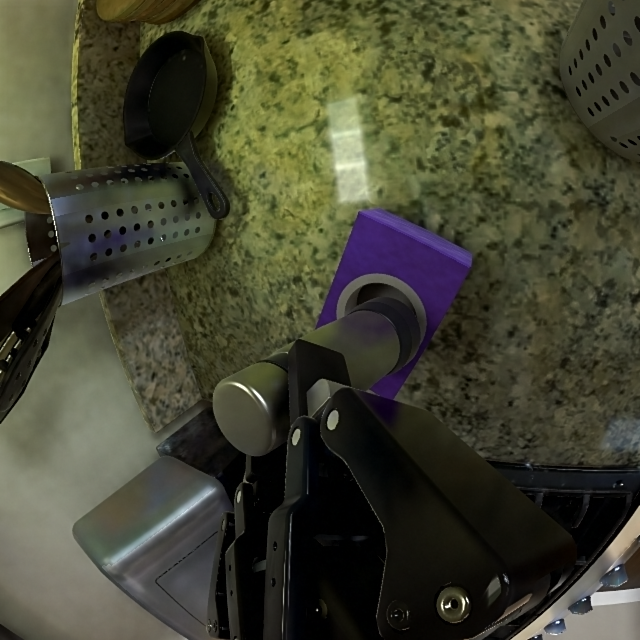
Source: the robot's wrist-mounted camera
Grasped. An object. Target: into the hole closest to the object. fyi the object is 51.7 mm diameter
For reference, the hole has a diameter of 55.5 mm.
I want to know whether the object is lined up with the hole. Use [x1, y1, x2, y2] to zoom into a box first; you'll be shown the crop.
[180, 230, 520, 570]
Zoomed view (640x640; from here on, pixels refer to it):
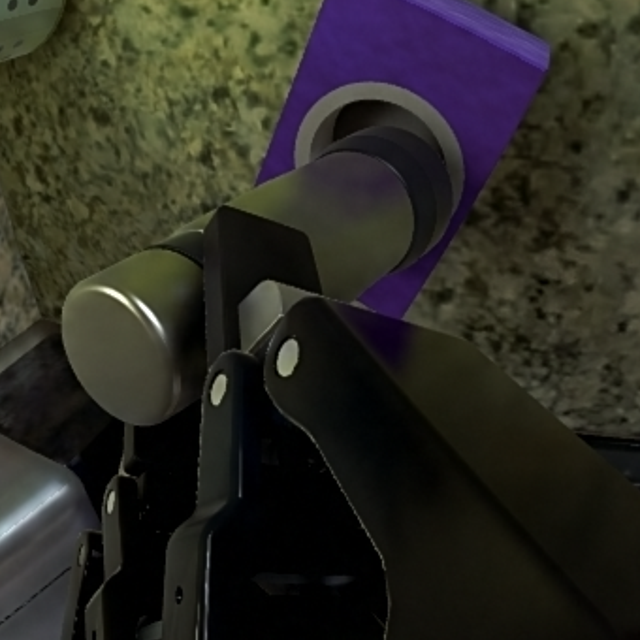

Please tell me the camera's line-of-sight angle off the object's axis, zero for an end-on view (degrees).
24°

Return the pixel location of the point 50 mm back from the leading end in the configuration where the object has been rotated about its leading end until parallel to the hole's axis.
(341, 258)

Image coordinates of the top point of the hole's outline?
(380, 99)

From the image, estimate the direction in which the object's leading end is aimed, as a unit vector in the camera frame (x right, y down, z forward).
[0.53, -0.18, 0.83]

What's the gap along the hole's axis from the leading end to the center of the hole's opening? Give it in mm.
7.8 mm

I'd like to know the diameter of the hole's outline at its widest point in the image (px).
144 px

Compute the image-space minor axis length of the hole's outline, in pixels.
127 px

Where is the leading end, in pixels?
(387, 194)

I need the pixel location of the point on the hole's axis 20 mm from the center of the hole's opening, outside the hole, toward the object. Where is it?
(359, 189)

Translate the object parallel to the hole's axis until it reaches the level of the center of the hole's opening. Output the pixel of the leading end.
(393, 186)

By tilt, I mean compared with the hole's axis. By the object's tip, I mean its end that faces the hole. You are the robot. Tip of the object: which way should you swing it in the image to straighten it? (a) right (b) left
b

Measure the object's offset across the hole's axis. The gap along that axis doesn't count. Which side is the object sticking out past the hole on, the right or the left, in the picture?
right

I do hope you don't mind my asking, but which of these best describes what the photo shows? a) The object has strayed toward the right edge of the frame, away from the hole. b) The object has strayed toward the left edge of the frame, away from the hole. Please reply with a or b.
a

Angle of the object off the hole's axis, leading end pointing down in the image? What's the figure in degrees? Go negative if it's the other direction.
+9

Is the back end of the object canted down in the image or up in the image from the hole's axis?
up

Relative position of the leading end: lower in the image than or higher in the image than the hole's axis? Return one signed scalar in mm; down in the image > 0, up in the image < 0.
+5.6

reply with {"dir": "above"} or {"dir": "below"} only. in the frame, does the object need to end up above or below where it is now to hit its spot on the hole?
{"dir": "above"}

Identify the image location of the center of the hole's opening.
(375, 169)
